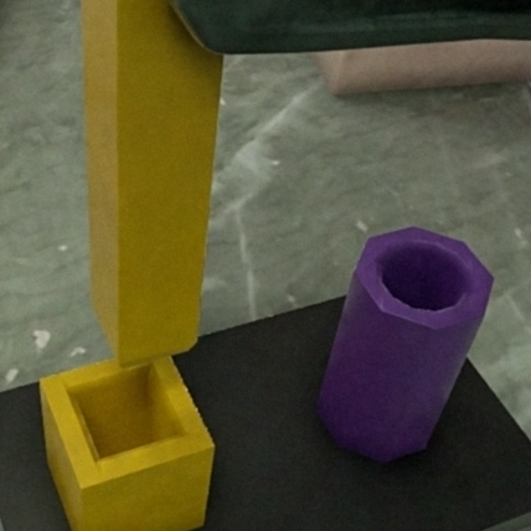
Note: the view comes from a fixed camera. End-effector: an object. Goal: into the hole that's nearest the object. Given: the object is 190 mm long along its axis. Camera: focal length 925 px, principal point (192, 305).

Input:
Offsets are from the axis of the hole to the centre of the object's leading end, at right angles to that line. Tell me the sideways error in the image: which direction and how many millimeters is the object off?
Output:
Right, 3 mm

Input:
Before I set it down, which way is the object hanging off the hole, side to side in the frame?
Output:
Right

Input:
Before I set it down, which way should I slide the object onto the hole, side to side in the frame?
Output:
Left
